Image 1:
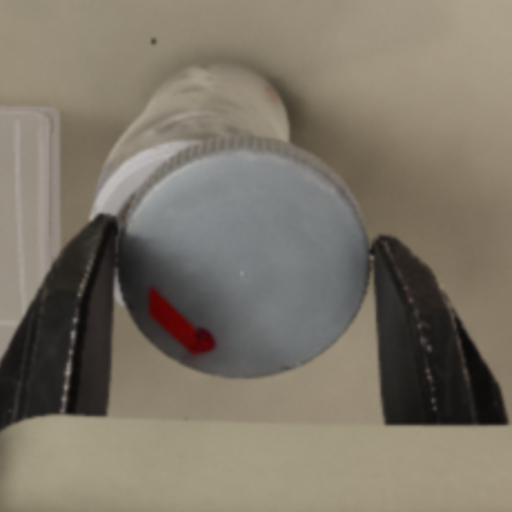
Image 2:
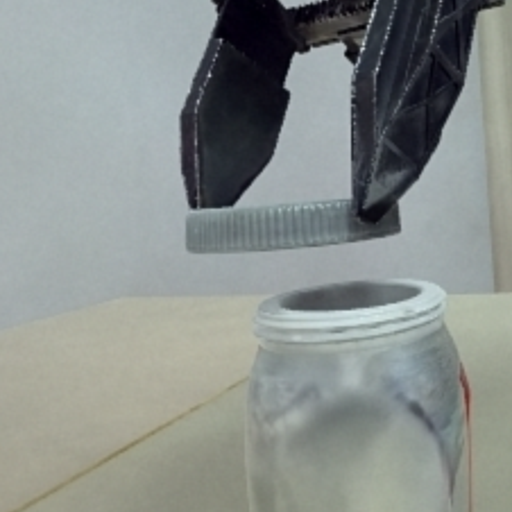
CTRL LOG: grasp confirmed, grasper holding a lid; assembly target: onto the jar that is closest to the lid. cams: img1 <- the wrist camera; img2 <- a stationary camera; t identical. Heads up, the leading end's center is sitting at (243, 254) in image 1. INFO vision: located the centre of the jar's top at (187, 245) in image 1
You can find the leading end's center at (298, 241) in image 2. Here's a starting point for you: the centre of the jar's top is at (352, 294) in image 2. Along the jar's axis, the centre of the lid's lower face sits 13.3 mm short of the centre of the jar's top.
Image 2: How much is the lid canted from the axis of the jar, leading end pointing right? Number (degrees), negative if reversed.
0
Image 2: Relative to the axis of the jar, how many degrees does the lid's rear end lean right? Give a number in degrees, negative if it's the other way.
0
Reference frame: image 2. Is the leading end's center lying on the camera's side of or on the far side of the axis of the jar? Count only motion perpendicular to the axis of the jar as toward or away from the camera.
far side
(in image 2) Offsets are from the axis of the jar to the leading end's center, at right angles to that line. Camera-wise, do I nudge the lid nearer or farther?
nearer
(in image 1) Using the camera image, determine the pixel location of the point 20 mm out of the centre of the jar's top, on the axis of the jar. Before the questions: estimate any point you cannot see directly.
(178, 283)
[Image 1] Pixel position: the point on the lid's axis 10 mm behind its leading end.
(243, 275)
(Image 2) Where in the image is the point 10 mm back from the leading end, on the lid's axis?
(296, 200)
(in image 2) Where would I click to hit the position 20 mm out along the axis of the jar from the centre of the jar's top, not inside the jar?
(347, 211)
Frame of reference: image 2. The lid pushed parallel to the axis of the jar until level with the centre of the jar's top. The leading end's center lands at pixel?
(301, 295)
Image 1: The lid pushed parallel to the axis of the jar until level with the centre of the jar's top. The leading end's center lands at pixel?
(245, 231)
